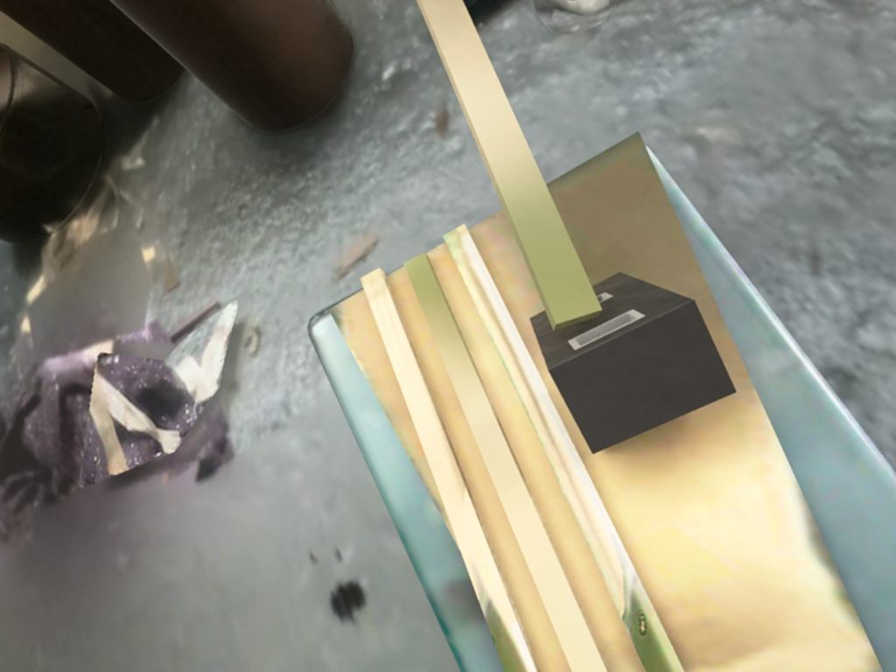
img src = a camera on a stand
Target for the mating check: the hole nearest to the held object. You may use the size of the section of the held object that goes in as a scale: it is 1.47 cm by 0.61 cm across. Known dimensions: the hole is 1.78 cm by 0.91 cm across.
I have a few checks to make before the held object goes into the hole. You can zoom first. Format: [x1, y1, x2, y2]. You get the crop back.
[440, 110, 680, 350]
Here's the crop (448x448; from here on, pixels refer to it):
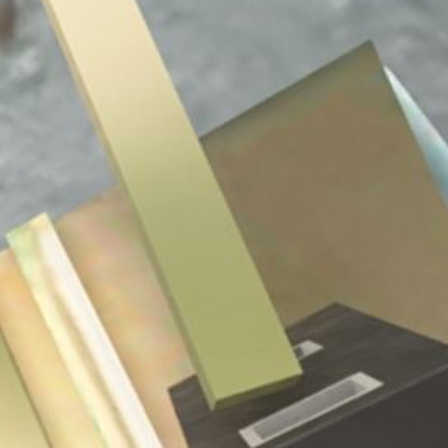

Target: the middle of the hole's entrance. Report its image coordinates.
[307, 409]

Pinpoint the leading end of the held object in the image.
[257, 394]

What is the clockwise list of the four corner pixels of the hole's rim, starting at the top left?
[251, 427], [351, 378], [368, 389], [260, 441]

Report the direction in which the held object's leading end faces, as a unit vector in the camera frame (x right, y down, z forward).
[0.31, 0.91, -0.27]

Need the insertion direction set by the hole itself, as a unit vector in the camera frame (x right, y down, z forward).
[0.49, 0.86, 0.16]

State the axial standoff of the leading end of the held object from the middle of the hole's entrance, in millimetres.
4.8

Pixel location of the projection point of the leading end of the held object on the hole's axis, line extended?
[294, 383]

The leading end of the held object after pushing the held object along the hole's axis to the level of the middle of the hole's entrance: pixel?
[270, 420]

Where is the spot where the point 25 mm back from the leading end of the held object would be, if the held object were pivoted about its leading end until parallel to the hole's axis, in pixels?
[188, 259]

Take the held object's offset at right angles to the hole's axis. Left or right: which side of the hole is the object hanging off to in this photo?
left

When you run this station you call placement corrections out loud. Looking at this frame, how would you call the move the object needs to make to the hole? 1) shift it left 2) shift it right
2

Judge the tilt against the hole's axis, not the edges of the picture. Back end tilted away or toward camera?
away

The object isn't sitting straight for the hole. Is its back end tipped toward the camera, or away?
Away

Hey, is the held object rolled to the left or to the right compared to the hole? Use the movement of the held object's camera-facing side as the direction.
right

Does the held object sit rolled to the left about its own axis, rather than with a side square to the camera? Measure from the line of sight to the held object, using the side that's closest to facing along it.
no

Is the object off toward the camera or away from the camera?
away from the camera

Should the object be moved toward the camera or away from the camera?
toward the camera

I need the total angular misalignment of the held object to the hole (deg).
27
